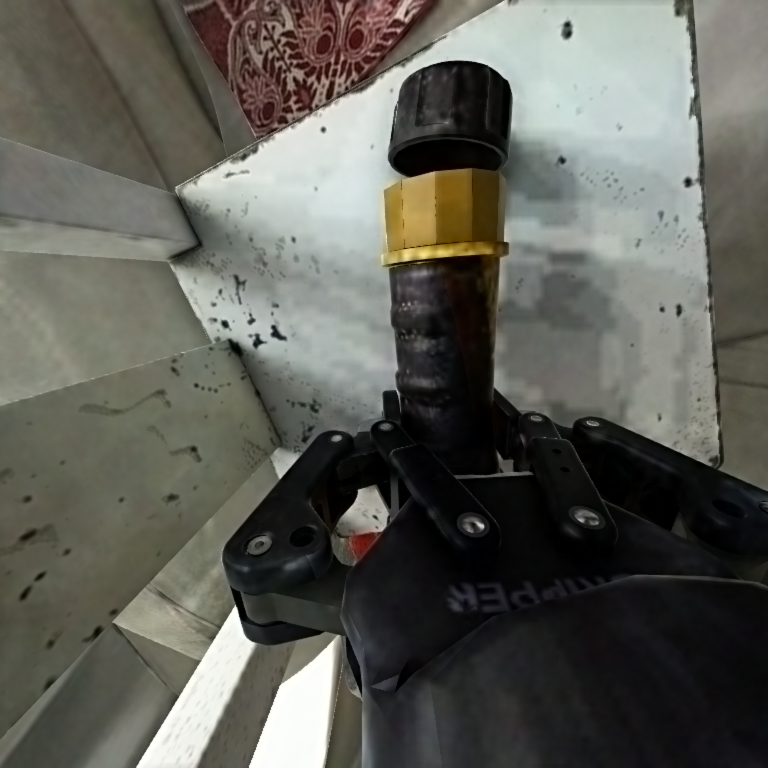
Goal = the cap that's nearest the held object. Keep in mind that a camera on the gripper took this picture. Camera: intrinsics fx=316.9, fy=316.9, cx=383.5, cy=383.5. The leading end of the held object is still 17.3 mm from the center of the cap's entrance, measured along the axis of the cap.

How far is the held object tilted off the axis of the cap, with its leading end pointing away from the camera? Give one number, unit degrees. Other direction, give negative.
-2
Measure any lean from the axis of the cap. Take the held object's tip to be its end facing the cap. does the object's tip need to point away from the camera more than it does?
yes
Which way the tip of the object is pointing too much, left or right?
It points too much to the left.
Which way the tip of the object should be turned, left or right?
It should be turned to the right.
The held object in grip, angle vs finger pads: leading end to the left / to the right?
left
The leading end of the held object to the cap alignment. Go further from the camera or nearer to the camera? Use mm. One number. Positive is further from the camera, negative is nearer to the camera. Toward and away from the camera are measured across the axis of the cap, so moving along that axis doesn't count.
25.8
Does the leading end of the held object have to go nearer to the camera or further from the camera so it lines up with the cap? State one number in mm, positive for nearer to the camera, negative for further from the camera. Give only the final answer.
-25.8
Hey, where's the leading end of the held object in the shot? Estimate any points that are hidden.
x=441, y=189
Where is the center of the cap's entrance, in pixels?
x=445, y=164
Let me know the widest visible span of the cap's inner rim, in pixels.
108
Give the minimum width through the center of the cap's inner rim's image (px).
42
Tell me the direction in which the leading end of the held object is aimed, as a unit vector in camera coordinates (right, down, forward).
[-0.08, -0.95, -0.30]
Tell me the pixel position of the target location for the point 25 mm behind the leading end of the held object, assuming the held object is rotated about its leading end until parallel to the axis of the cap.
x=435, y=259
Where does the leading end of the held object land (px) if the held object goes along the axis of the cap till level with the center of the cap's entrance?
x=446, y=136
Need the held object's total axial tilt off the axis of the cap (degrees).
8
